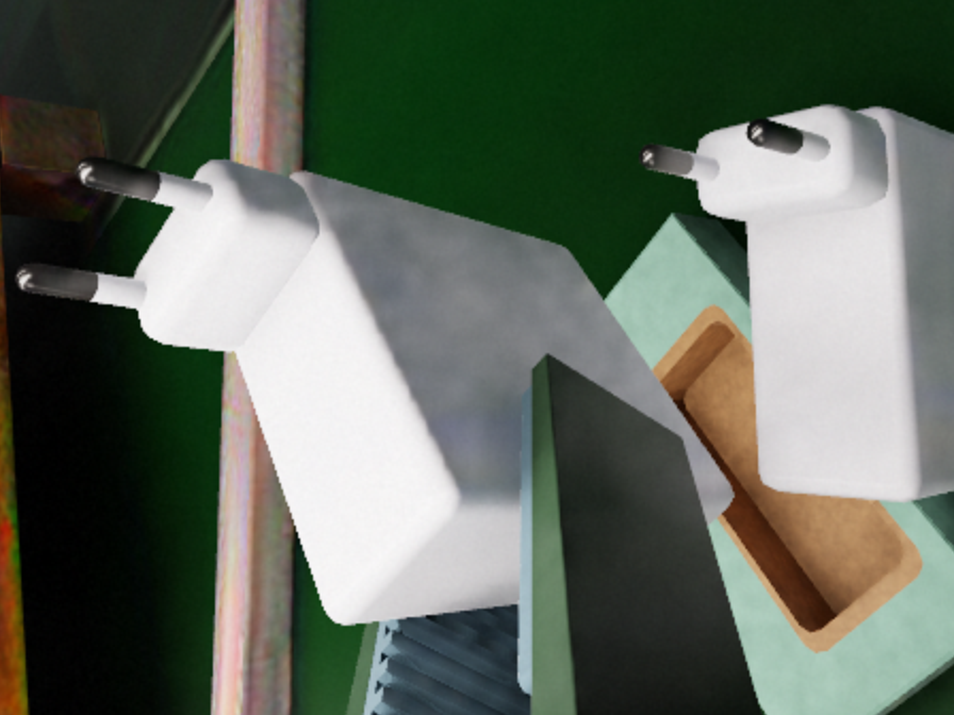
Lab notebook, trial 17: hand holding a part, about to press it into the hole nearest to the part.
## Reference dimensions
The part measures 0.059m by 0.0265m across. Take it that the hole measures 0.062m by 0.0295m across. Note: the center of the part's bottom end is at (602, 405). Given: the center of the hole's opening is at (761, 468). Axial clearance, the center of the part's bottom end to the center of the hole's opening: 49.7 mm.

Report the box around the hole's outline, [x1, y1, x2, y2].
[643, 314, 911, 639]
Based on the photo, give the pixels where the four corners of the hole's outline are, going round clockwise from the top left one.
(718, 314), (911, 554), (809, 639), (643, 400)
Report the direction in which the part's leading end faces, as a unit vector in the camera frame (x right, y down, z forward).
[0.67, 0.19, 0.71]
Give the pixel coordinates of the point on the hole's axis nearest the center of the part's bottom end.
(605, 491)
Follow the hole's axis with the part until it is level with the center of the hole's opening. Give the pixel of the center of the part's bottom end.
(756, 396)
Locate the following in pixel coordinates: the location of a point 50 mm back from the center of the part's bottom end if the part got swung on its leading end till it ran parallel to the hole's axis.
(368, 418)
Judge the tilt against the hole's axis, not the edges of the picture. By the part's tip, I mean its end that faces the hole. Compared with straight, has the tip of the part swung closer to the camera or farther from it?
farther
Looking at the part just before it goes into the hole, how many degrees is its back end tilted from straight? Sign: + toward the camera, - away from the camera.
+4.3°
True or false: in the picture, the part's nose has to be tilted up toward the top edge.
True
